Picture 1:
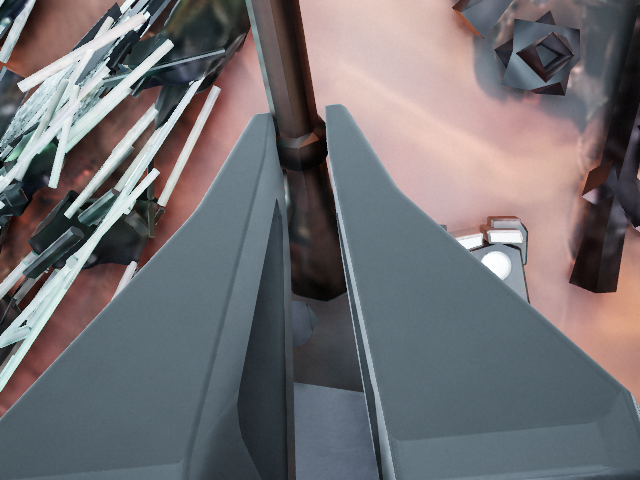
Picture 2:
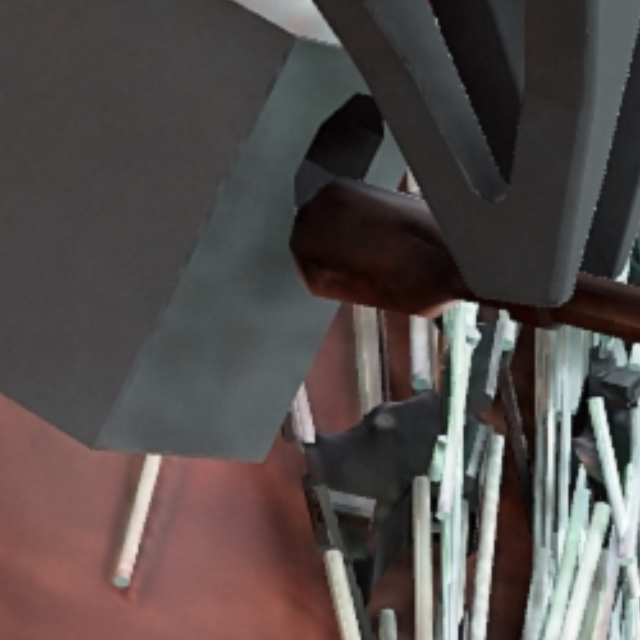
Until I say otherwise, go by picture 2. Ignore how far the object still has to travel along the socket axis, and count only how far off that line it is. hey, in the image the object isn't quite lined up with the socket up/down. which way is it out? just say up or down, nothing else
down
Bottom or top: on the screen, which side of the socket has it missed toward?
bottom
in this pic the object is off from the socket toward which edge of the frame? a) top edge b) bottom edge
b
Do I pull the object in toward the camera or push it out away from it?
Push it out away from the camera, 9 mm.
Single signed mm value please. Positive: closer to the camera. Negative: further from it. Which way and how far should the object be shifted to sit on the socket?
-9
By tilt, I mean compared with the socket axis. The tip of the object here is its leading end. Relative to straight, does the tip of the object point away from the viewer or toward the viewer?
away
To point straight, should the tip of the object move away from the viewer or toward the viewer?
toward
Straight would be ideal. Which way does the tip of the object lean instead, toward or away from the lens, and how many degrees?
Away from the lens, 10°
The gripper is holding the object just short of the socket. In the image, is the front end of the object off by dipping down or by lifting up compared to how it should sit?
down
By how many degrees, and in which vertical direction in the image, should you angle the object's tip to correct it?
13° up
